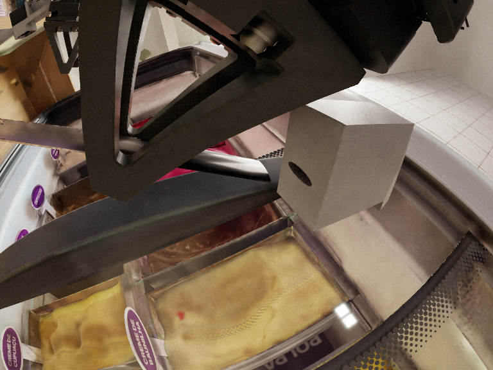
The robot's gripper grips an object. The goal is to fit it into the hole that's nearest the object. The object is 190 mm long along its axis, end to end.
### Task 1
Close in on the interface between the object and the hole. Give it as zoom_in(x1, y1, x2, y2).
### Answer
zoom_in(150, 60, 350, 260)
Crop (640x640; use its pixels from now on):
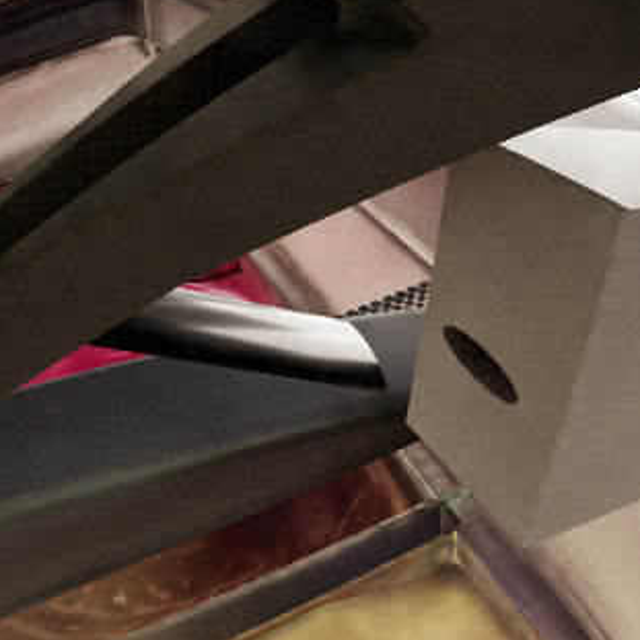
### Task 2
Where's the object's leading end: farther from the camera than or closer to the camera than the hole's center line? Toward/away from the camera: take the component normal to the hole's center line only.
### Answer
Closer
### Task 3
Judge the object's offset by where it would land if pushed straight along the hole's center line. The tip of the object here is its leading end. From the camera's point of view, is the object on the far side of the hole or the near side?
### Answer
The near side
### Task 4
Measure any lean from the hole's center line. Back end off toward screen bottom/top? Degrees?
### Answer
Toward screen top, 19°
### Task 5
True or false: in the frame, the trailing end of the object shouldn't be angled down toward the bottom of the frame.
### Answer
False
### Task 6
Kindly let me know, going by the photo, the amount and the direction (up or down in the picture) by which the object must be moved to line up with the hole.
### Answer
Down, 4.2 mm
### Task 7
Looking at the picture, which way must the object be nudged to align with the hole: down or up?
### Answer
Down
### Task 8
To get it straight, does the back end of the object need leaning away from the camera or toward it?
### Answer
Away from the camera
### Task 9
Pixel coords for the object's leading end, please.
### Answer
(363, 354)
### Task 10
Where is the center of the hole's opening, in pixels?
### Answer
(478, 362)
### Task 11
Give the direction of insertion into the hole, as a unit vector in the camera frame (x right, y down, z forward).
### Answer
[0.90, -0.19, 0.39]
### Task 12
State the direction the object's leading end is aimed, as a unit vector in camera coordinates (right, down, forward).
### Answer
[0.89, 0.14, 0.43]
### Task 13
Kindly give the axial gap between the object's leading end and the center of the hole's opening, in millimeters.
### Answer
20.1
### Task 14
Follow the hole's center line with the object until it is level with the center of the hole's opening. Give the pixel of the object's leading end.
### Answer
(487, 331)
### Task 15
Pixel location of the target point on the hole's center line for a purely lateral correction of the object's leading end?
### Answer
(357, 388)
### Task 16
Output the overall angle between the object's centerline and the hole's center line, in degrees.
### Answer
19
